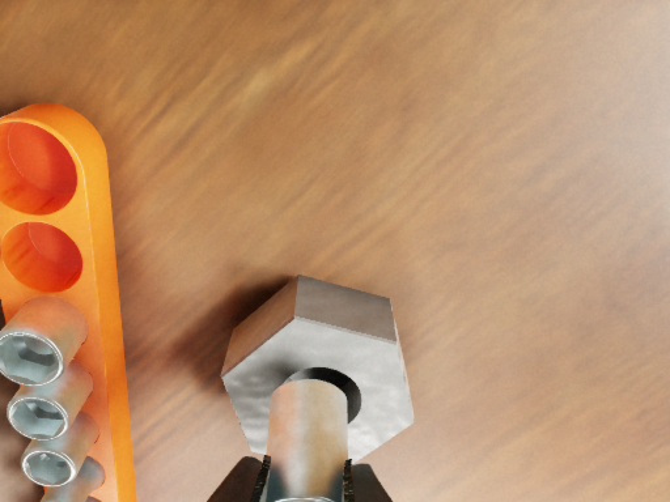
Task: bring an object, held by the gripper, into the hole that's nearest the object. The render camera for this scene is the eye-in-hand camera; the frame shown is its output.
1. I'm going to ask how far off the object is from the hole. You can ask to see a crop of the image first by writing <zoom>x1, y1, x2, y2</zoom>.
<zoom>150, 222, 430, 502</zoom>
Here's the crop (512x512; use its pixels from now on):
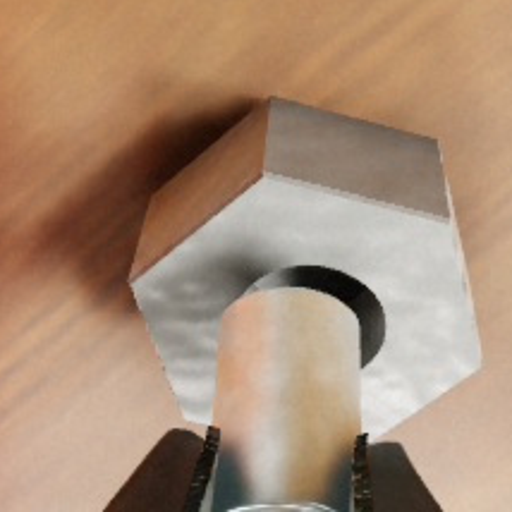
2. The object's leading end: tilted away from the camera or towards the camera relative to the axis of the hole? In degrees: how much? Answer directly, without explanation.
18° towards
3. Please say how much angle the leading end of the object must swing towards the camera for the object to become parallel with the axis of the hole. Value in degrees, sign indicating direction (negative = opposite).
-18
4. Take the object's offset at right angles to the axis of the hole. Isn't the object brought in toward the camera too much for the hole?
Yes
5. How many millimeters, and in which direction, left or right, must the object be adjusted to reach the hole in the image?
2.0 mm, right
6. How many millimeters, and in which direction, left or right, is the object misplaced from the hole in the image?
2.0 mm, left
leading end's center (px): (289, 323)
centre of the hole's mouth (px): (309, 326)
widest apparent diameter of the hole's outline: 153 px
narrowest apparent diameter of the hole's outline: 119 px
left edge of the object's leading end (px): (220, 320)
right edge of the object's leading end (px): (359, 325)
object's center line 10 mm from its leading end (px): (285, 417)
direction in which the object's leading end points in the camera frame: [0.01, -0.70, 0.71]
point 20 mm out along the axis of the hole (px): (304, 478)
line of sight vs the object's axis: 59°
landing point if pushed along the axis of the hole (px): (291, 291)
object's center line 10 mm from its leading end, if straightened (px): (285, 396)
